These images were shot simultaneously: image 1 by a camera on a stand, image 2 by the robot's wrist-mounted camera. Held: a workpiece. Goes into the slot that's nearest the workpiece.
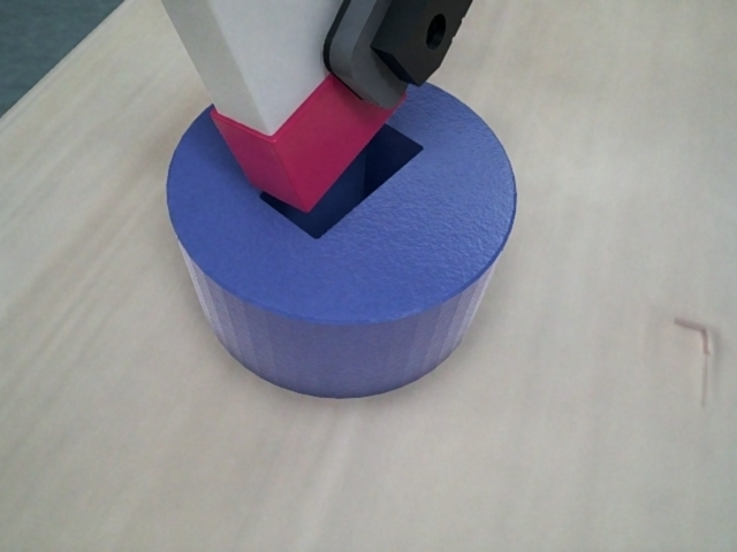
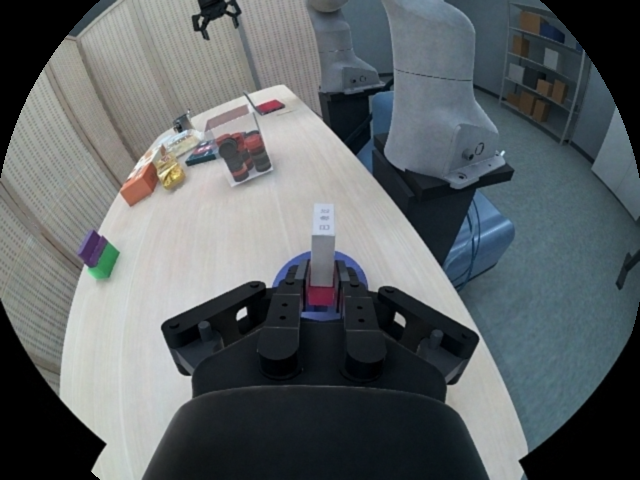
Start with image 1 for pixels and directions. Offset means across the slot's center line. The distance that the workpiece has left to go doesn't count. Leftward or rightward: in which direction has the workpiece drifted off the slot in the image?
Leftward
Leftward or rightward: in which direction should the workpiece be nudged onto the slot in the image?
Rightward
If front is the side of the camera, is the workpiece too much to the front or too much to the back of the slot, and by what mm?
Too much to the back, 2.6 mm.
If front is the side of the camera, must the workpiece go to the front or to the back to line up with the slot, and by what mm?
To the front, 2.6 mm.
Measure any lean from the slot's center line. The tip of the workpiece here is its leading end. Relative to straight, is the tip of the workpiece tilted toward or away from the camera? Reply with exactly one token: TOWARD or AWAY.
AWAY
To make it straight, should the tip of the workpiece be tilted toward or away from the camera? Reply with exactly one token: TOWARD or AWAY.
TOWARD
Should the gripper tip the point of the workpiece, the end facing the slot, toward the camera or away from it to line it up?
Toward the camera
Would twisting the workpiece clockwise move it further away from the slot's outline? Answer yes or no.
No
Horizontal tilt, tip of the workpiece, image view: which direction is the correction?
Left
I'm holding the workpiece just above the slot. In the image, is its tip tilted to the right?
Yes
